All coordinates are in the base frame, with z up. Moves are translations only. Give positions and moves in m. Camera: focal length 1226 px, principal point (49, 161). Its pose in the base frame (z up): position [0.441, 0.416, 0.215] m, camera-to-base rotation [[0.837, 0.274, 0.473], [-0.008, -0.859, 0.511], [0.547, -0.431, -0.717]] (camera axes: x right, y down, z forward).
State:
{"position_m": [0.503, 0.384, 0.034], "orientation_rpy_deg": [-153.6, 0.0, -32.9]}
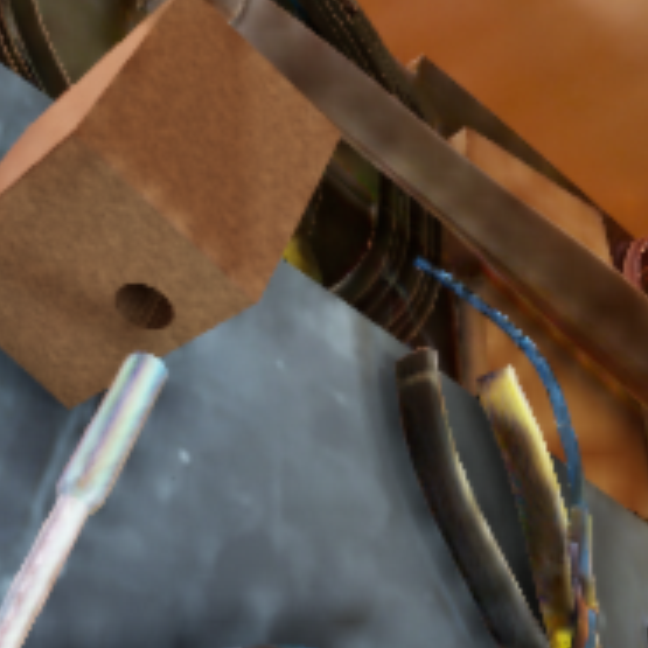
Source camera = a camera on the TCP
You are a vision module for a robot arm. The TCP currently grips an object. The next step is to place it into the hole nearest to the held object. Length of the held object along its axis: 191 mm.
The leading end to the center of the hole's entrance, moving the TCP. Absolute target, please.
[0.500, 0.394, 0.038]

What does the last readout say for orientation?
[-153.6, 0.0, -32.9]
